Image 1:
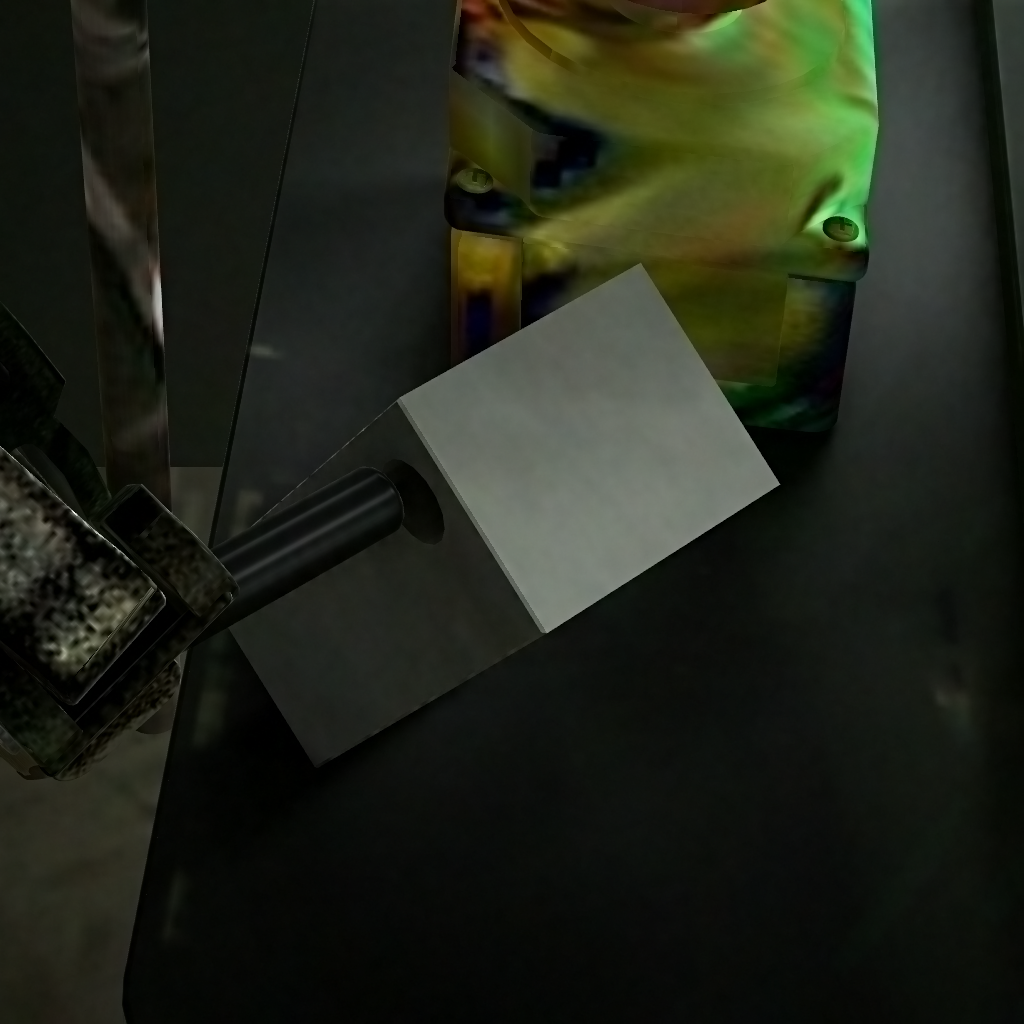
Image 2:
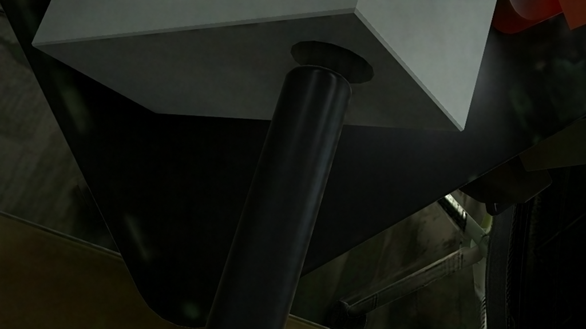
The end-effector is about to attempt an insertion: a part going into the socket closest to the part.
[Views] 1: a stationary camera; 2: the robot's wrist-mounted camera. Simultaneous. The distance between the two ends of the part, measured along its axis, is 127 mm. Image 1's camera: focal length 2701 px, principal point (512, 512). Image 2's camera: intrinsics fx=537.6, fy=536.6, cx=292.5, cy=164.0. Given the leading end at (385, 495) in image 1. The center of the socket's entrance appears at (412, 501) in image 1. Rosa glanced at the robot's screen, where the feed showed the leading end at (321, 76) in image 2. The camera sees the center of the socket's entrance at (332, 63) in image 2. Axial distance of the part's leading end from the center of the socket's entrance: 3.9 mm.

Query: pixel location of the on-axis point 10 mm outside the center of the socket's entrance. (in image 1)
(360, 532)
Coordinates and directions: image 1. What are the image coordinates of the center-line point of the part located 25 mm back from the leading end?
(251, 570)
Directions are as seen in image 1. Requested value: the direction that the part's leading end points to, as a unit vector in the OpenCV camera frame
[0.74, -0.43, 0.52]
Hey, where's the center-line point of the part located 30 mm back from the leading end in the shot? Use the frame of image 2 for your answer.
(265, 264)
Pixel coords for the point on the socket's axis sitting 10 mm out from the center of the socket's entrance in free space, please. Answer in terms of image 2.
(314, 119)
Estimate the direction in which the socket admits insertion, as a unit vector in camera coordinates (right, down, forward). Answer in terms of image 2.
[0.30, -0.93, 0.21]
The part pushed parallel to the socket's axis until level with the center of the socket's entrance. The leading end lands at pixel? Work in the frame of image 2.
(328, 54)
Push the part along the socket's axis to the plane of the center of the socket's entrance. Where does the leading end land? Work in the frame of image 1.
(405, 483)
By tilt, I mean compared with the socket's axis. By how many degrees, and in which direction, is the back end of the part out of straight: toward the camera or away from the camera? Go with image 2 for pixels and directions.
2°, toward the camera
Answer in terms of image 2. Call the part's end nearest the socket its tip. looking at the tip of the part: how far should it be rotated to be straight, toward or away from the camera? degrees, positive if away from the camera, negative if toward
-2°
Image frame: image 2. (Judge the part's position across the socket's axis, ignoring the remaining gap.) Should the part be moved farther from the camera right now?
Yes
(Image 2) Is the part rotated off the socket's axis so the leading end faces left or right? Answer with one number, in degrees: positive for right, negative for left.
-1
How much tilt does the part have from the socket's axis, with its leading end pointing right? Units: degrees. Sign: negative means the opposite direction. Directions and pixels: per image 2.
-1
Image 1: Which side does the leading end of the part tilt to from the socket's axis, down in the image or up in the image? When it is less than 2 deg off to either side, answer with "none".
none
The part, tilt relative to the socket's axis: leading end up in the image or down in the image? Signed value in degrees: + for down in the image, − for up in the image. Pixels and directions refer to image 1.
1
